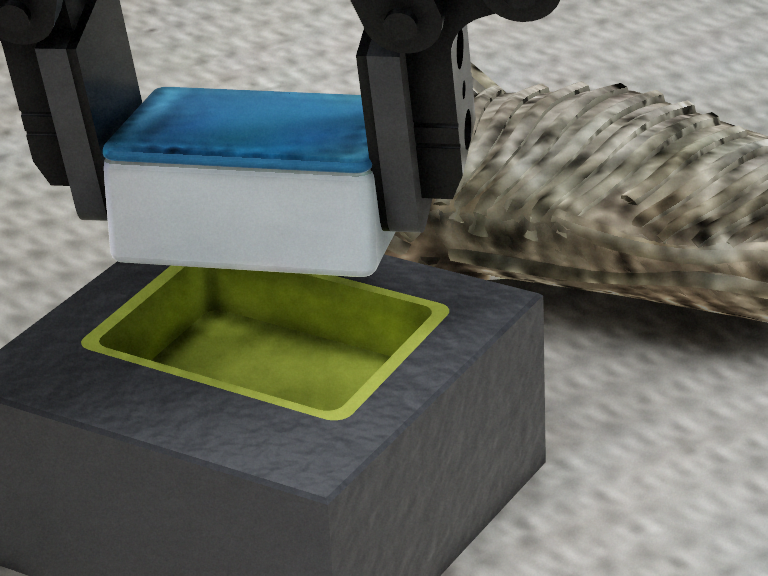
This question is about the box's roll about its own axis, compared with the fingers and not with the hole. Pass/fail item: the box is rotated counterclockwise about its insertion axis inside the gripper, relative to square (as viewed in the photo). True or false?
False

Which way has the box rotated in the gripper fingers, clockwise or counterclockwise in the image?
Clockwise

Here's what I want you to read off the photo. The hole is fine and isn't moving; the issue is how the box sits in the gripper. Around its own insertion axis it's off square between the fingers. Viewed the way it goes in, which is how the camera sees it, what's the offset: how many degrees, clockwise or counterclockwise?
2 degrees clockwise

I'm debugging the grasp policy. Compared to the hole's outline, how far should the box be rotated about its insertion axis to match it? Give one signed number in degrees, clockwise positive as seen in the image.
17°

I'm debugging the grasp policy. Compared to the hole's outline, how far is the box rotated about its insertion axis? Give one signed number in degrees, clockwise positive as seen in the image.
-17°

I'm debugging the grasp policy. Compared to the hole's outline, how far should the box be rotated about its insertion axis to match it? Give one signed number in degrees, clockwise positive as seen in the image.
17°

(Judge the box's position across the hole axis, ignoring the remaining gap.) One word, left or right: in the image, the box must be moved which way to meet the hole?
left

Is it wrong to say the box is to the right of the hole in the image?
No

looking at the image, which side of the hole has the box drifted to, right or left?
right

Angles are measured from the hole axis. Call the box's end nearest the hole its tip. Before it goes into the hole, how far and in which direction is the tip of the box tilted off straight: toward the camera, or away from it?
7° toward the camera

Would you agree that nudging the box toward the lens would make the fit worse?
No

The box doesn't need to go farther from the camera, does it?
No, it doesn't.
